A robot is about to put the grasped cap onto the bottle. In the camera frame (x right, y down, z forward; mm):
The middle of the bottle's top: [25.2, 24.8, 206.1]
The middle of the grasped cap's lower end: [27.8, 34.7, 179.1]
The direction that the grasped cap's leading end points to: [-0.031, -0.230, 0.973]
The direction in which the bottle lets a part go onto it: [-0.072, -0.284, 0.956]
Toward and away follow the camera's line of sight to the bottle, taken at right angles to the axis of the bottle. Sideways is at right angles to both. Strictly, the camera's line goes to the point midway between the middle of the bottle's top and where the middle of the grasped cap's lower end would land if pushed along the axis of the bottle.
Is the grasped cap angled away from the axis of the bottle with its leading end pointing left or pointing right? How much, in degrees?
right, 0.7°

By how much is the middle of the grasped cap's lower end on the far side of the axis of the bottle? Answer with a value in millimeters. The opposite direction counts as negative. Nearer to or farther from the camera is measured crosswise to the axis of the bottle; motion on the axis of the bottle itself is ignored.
1.9

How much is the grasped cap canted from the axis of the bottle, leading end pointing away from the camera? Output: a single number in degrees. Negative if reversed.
3.9
